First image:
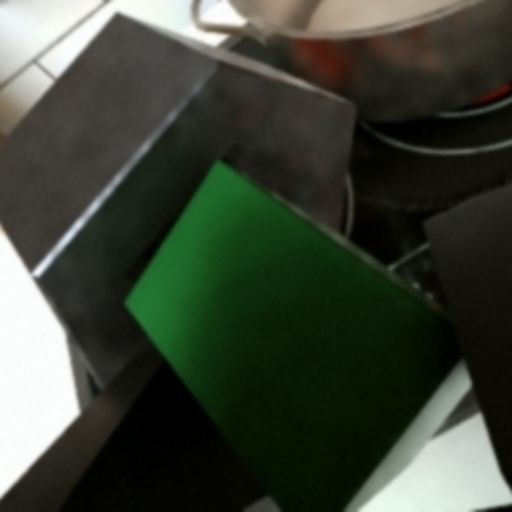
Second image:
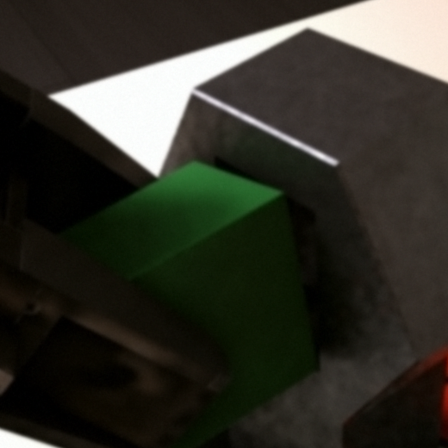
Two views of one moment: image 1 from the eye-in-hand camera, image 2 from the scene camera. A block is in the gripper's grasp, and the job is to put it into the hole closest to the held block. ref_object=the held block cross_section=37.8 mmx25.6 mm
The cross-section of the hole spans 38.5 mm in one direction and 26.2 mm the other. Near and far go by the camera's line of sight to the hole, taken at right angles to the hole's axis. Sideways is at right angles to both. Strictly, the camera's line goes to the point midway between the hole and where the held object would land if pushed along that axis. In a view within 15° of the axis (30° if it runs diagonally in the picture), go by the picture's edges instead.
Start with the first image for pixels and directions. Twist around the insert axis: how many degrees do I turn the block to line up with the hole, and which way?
10.9°, clockwise
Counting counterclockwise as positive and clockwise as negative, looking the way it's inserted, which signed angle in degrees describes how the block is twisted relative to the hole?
10.9°
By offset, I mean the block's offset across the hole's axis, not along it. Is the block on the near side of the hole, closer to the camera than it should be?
Yes
